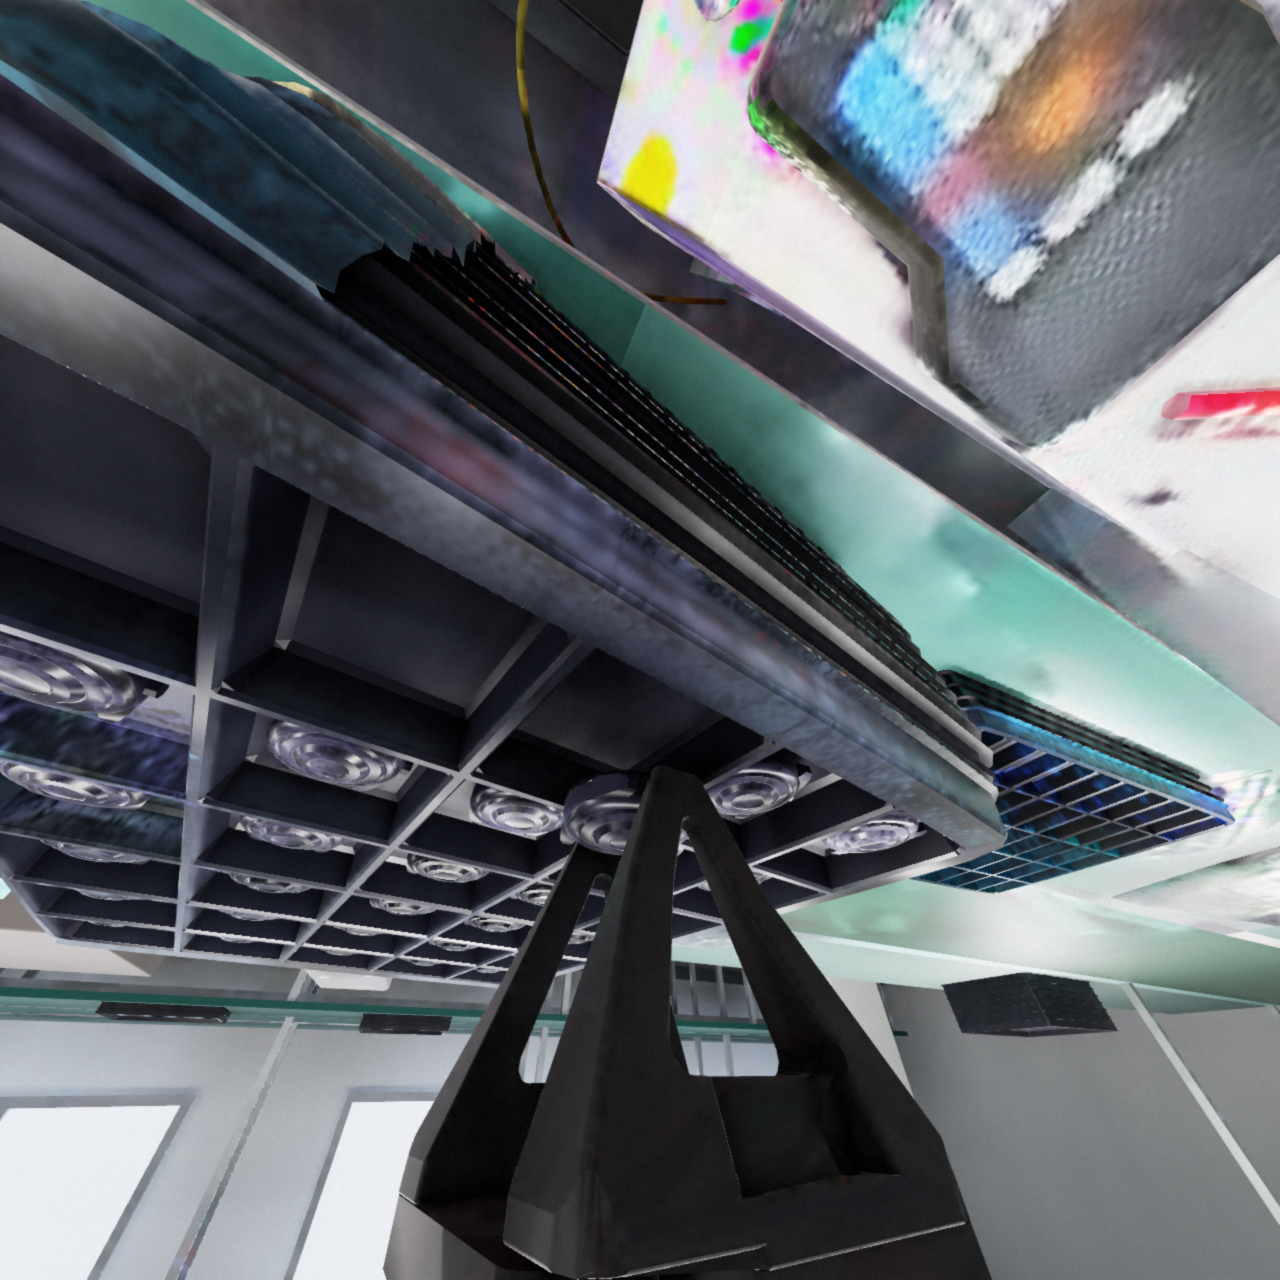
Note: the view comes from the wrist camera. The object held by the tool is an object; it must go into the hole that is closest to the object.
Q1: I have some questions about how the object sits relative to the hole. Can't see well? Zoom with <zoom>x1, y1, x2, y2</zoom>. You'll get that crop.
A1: <zoom>290, 550, 780, 1040</zoom>
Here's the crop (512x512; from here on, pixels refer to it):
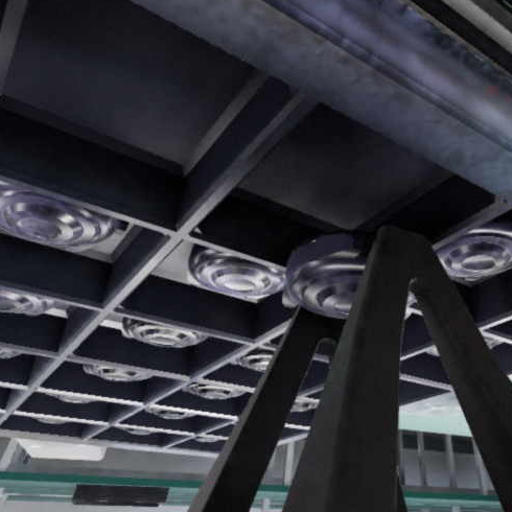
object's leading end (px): [355, 261]
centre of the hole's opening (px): [340, 219]
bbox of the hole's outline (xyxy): [187, 102, 508, 288]
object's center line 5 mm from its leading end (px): [355, 278]
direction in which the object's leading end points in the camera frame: [-0.01, -0.67, 0.74]
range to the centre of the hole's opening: 12.4 cm
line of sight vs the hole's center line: 59°
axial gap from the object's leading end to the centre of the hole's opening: 4 mm
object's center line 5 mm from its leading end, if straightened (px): [355, 278]
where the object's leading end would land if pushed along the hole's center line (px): [355, 248]
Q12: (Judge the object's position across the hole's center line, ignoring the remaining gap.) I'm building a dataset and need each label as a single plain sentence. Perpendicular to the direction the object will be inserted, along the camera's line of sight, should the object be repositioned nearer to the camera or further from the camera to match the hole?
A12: It should be repositioned nearer to the camera.
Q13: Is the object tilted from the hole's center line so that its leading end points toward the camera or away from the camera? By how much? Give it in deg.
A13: 1° away
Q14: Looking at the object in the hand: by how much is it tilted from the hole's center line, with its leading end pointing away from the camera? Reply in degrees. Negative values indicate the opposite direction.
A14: +1
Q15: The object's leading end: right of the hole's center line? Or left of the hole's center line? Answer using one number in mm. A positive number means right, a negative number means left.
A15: +5
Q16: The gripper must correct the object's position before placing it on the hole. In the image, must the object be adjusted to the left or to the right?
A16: To the left
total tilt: 1°
